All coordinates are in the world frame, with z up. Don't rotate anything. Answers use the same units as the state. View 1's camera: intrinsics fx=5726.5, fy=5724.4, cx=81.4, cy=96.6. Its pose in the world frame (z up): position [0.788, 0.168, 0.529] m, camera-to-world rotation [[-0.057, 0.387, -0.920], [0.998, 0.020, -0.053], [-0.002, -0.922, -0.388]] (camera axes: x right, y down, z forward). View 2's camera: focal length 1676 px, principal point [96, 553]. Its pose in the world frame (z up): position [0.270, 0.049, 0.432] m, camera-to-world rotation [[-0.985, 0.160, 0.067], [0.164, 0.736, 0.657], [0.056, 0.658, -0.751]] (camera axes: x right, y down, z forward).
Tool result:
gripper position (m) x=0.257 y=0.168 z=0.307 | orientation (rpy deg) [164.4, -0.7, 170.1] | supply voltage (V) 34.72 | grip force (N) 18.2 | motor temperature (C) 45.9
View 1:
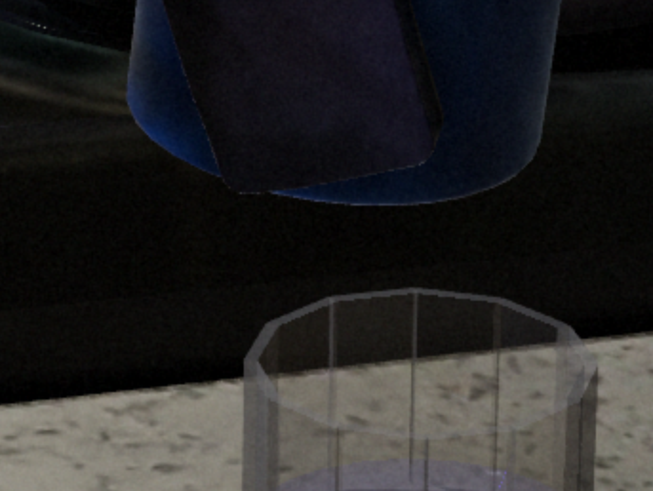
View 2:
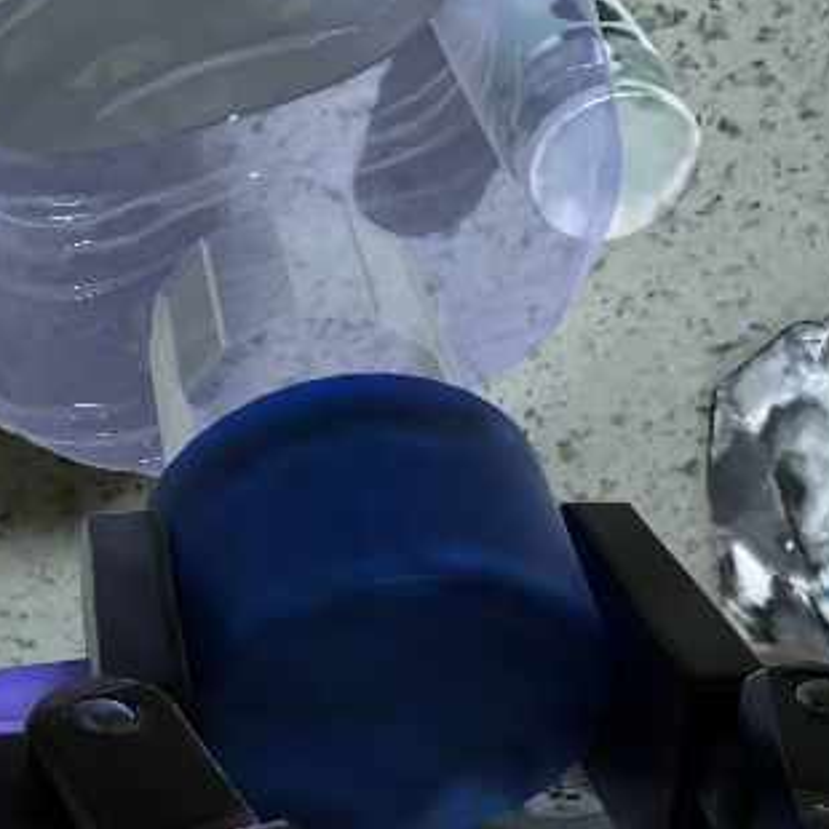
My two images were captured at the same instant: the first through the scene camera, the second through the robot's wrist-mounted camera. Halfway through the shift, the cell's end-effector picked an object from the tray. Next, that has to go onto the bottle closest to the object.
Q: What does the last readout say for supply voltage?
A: 34.72 V
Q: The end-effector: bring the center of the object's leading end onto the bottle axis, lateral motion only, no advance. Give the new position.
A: x=0.256 y=0.178 z=0.307
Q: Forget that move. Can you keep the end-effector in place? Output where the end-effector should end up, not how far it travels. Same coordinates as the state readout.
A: x=0.257 y=0.168 z=0.307
